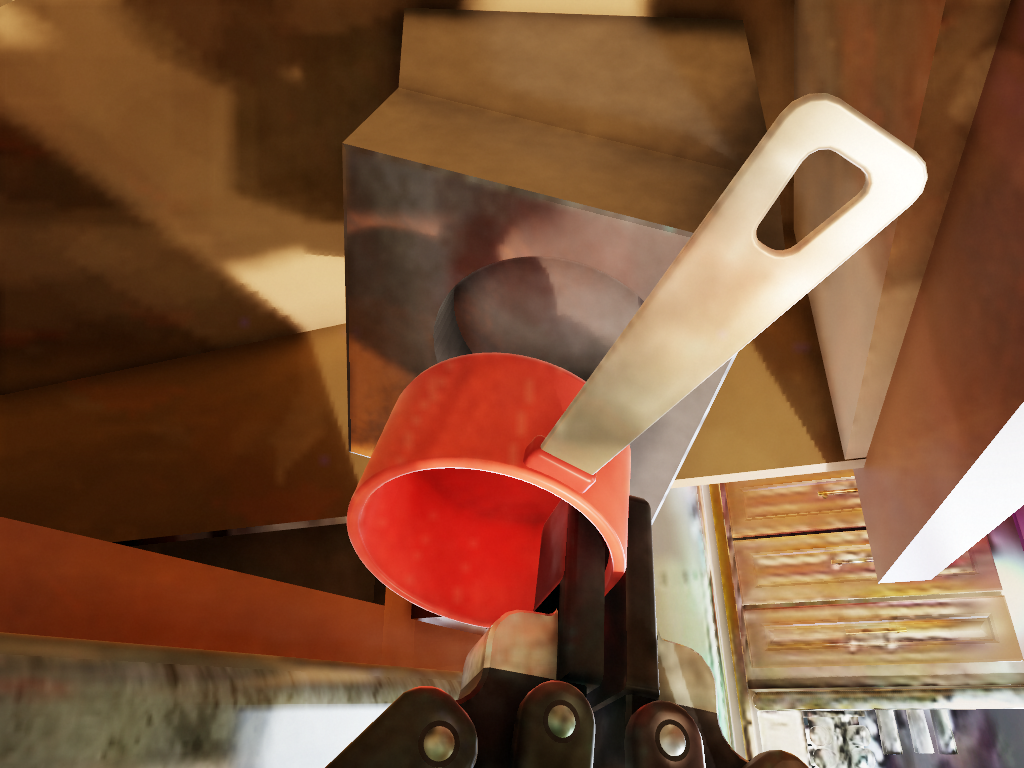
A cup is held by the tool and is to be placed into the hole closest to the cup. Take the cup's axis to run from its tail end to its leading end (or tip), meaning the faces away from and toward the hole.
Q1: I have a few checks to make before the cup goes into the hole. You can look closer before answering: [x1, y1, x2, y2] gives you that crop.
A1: [230, 70, 690, 530]
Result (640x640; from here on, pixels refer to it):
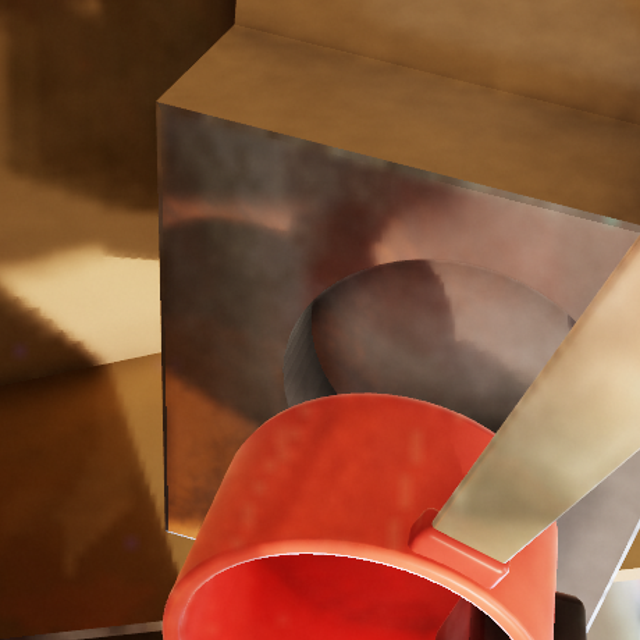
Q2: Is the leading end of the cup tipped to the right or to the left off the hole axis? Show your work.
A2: Leading end at (391, 511)
20 mm back along its center line: (367, 612)
If it were straight, that would be at (359, 611)
The difference has a component of 8.0 px to the right
At about 7.05 px/mm, that's 8.0 / 7.05 = 1.1 mm
Its tail end leans asin(1.1 / 20) = 3° that way, so its leading end points to the left
Final answer: Left
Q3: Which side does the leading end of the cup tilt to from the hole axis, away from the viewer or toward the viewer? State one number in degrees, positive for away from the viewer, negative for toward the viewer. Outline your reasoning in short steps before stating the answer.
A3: If it were straight, the cup would be seen about 48° from end-on
It's seen about 47° from end-on
Its tail end leans 48 - 47 = 1° toward the viewer, so its leading end points away from the viewer
Final answer: 1
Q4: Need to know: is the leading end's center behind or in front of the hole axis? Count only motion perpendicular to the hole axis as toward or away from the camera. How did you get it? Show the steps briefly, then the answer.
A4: Leading end at (391, 511), hole at (443, 406)
Gap along the axis ≈ 22.6 mm
Pushed straight in, it lands at (421, 420)
Its miss has a component of 19.8 px away from the viewer
Scale that way ≈ 4.35 px/mm
Offset = 19.8 / 4.35 = 4.6 mm
Final answer: Behind
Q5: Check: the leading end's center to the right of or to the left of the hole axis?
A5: Left
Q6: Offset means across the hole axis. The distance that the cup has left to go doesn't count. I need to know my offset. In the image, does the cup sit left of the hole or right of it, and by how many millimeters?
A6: Left of it, 2.9 mm
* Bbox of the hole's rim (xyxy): [283, 259, 616, 524]
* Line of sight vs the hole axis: 41°
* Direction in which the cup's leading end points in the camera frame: [0.17, -0.66, 0.73]
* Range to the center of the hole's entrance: 16.6 cm
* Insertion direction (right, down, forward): [0.23, -0.65, 0.72]
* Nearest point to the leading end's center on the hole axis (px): (415, 498)
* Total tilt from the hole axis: 3°
